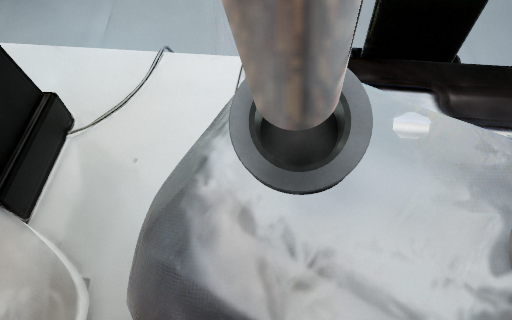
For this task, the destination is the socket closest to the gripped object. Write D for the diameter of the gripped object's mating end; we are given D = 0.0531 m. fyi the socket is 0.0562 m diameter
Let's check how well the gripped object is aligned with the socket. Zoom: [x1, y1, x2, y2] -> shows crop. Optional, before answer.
[190, 0, 450, 260]
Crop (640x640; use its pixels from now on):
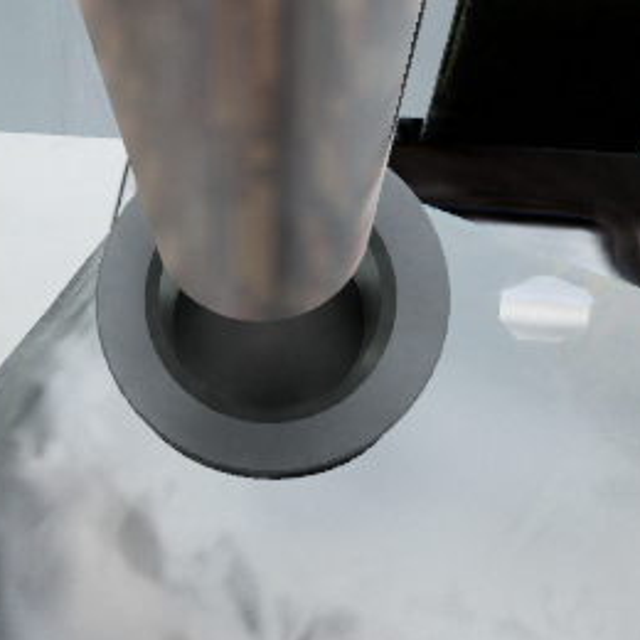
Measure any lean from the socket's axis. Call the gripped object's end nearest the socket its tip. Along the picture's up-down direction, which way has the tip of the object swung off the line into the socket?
Downward
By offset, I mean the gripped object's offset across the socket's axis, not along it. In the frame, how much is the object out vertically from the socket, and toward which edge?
17.5 mm, toward the top edge
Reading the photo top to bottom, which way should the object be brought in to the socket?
Toward the bottom
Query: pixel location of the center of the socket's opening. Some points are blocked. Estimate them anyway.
(268,296)
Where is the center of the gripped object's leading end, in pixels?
(260,220)
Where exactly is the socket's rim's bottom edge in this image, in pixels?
(269,408)
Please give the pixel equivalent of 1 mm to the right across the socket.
4.0
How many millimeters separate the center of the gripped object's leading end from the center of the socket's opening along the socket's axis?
Hard to tell when looking along the axis: probably 0 to 22 mm. A side view would help.
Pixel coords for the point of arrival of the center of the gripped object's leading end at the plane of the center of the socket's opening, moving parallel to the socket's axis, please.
(260,229)
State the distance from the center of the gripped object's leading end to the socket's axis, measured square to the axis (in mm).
17.6
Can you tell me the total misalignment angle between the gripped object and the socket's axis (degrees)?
9
